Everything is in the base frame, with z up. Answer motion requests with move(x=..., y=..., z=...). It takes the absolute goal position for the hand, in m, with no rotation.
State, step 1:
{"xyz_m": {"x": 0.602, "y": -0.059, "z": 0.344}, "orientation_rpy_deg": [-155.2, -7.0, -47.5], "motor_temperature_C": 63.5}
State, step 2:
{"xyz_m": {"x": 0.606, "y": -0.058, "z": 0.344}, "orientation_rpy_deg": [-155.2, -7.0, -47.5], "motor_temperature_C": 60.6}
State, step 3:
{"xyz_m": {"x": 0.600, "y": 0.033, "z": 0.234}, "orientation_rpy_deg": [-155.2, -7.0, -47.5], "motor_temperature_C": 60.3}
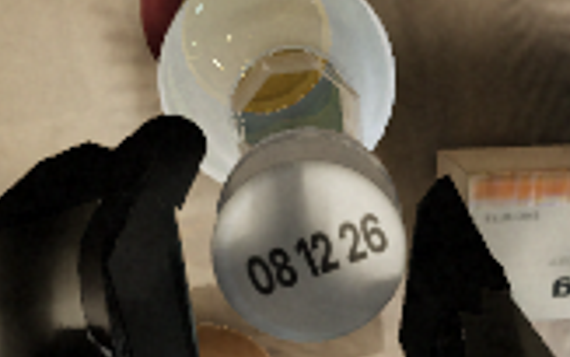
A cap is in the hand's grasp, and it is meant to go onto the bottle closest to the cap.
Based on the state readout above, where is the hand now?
{"x": 0.600, "y": 0.033, "z": 0.234}
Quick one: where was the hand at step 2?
{"x": 0.606, "y": -0.058, "z": 0.344}
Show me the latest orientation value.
[-155.2, -7.0, -47.5]
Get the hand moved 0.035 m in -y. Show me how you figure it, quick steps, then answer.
Now at {"x": 0.600, "y": 0.033, "z": 0.234}
Move by {"x": 0.000, "y": -0.035, "z": 0.000}
x: 0.600 + 0.000 = 0.600
y: 0.033 - 0.035 = -0.002
z: 0.234 + 0.000 = 0.234
Answer: move(x=0.600, y=-0.002, z=0.234)
